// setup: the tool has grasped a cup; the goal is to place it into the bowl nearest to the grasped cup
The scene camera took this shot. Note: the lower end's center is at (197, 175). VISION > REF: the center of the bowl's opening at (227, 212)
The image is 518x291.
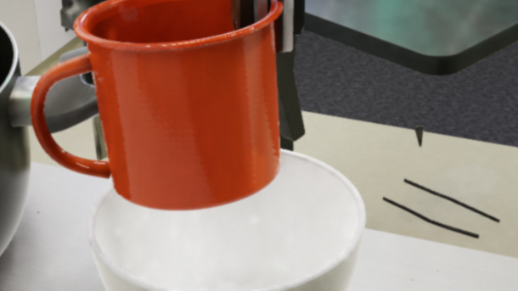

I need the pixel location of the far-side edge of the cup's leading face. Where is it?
(196, 143)

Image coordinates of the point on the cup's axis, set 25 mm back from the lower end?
(191, 126)

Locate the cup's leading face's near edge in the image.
(197, 212)

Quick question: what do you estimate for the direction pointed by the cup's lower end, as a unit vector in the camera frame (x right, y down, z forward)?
[0.06, 0.93, 0.37]

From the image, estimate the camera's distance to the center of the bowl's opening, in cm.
54.7 cm

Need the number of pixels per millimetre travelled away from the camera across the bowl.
1.2

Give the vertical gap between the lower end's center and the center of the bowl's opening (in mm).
20

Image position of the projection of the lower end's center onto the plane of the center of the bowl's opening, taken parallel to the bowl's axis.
(199, 210)

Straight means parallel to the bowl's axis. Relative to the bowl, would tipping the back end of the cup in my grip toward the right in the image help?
Yes

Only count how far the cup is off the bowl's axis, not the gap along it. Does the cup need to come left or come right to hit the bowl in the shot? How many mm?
Right, 13 mm

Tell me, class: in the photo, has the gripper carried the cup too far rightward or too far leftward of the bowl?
It has carried it too far leftward.

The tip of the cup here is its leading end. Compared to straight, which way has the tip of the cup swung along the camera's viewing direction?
Toward the camera

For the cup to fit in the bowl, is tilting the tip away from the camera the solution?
Yes

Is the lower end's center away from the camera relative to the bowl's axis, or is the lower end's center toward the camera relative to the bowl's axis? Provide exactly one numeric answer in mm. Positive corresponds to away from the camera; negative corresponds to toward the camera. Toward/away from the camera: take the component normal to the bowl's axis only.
3

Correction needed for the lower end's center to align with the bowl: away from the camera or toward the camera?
toward
